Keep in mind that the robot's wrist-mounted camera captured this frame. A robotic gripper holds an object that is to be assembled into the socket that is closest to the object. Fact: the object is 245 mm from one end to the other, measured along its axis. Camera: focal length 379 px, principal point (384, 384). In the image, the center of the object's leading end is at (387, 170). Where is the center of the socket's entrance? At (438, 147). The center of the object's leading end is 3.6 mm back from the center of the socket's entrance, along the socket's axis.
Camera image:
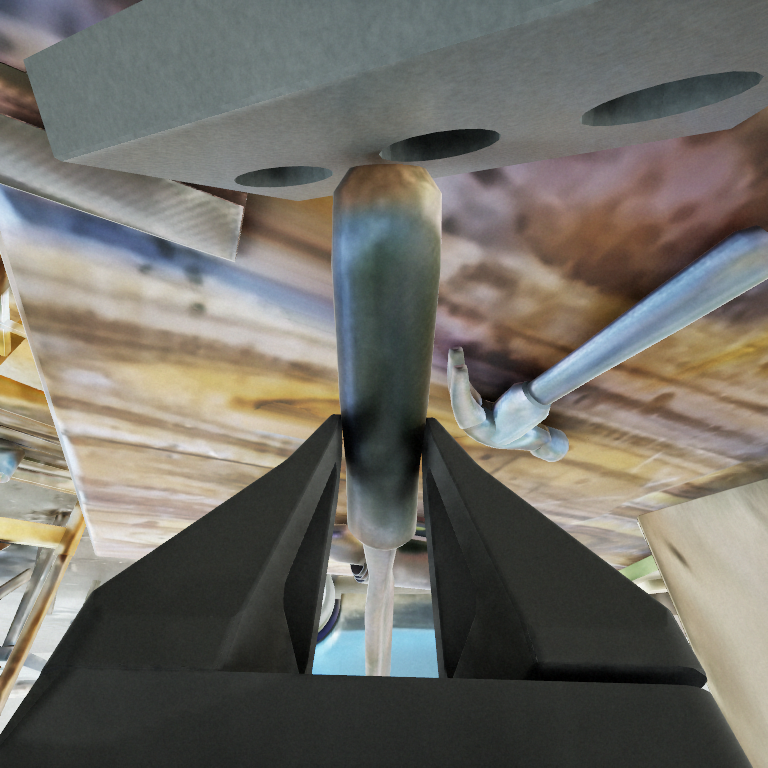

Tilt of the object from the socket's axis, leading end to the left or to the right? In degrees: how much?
6° right
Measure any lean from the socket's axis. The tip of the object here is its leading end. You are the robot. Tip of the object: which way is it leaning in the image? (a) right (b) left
a
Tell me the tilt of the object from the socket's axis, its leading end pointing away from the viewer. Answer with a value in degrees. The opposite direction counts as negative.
-2
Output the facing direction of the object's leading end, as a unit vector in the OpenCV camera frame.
[0.01, -0.93, -0.37]
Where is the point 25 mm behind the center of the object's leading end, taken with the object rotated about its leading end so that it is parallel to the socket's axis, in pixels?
(395, 278)
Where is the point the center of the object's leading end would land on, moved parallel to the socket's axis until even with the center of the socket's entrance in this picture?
(385, 152)
